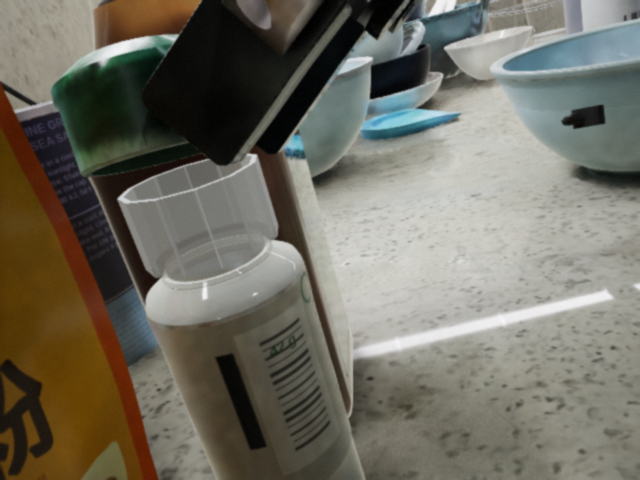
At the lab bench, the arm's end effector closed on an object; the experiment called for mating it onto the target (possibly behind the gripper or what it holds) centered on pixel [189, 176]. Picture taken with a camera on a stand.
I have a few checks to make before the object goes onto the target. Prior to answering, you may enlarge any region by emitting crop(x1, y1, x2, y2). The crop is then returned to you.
crop(0, 0, 330, 330)
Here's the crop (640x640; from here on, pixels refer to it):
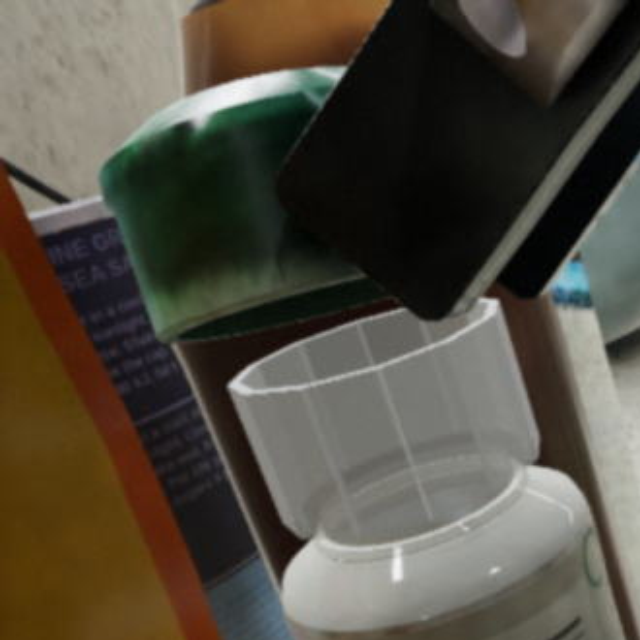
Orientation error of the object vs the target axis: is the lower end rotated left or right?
Left
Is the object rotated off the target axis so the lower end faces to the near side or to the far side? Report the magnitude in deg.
13° to the near side
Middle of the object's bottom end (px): (329, 302)
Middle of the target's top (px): (367, 341)
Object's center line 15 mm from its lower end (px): (290, 178)
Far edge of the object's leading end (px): (334, 314)
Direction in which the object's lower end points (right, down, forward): [0.27, 0.95, 0.13]
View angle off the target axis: 80°
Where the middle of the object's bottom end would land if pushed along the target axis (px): (345, 347)
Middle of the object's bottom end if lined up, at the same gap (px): (351, 296)
